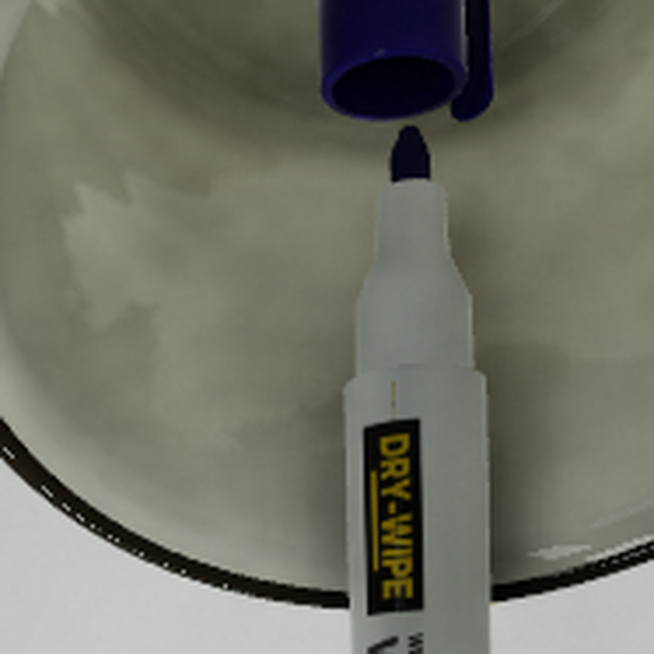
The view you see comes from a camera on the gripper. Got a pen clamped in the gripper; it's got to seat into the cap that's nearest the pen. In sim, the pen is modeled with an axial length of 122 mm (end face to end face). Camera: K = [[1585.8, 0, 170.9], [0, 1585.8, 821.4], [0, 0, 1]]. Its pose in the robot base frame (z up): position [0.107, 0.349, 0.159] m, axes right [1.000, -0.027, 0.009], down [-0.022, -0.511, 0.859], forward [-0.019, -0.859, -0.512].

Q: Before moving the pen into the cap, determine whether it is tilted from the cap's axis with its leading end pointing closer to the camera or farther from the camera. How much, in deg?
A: 0 degrees
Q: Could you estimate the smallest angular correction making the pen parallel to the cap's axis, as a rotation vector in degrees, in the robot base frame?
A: [0, 0, 0]
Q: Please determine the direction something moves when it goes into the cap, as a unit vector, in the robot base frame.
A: [0.00, 0.49, -0.87]
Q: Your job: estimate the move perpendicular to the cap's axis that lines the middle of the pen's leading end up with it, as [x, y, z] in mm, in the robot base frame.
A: [-1.9, 1.8, 1.0]
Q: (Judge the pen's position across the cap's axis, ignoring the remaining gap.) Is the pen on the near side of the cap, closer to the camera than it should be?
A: No
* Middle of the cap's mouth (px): (392, 87)
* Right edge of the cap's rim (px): (455, 81)
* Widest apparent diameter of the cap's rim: 124 px
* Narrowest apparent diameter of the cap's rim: 59 px
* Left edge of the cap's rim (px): (331, 93)
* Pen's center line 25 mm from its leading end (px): (414, 353)
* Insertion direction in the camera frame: [-0.02, -1.00, 0.03]
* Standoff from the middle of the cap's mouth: 0.3 cm
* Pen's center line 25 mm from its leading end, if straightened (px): (415, 353)
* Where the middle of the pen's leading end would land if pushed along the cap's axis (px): (408, 96)
